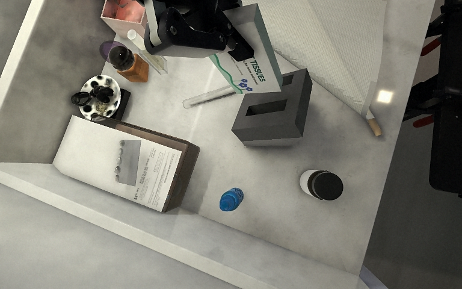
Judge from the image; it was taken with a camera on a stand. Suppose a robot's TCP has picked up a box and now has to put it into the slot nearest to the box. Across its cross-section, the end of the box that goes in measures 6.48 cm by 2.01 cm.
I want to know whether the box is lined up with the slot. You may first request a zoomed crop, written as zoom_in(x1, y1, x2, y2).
zoom_in(210, 30, 310, 130)
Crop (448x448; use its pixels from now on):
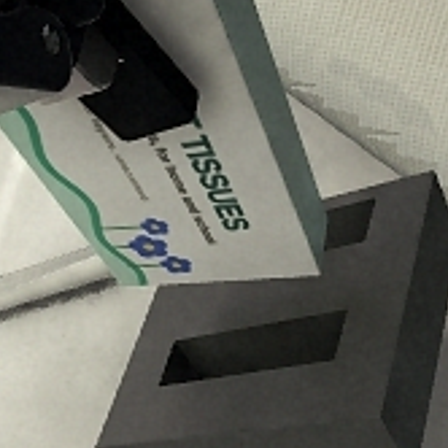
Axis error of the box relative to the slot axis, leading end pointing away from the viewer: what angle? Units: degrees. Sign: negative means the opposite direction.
22
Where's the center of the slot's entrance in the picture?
x=248, y=349
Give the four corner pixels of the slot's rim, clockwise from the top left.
x=174, y=340, x=347, y=308, x=334, y=360, x=157, y=386
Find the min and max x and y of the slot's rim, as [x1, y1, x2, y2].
[157, 308, 347, 386]
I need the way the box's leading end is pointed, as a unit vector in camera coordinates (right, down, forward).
[0.40, 0.28, 0.87]
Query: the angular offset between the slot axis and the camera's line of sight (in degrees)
52
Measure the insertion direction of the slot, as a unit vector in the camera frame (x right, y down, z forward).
[0.53, 0.55, 0.64]
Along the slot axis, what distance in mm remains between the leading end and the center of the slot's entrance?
36.9 mm
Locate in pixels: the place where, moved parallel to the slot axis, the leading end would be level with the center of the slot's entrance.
x=269, y=333
